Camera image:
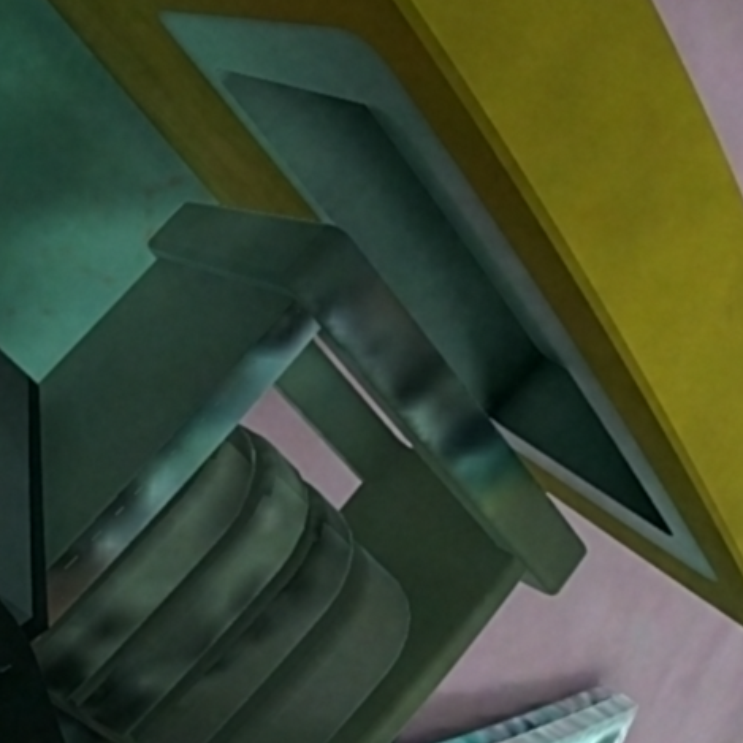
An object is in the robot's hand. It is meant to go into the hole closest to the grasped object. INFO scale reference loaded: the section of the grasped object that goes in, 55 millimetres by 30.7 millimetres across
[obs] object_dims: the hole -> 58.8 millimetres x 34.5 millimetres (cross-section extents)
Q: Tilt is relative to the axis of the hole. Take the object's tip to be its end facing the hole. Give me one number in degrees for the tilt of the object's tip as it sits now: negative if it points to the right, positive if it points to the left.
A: +5.6°
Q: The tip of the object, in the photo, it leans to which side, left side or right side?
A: left
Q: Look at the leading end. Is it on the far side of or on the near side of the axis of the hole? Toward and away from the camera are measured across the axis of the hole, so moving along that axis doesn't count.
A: far side
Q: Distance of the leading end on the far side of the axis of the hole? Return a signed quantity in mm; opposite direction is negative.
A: 14.6
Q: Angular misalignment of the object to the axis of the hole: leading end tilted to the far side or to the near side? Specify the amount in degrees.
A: far side, 8.9°
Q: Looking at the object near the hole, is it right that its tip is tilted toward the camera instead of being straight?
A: No
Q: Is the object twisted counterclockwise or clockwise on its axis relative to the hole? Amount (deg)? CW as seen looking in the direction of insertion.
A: counterclockwise, 1.2°
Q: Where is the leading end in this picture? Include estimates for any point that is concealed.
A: [396, 385]
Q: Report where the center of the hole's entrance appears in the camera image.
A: [456, 314]
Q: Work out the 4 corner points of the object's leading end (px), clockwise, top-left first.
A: [181, 196], [343, 221], [594, 553], [426, 479]
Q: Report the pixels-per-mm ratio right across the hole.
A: 10.3
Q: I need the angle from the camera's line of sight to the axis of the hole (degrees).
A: 77.9°
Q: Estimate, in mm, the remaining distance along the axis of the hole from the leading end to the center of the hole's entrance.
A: 7.1 mm
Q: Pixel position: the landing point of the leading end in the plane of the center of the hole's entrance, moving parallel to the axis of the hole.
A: [441, 338]
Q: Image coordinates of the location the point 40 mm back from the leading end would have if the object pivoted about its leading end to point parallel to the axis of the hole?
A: [132, 633]
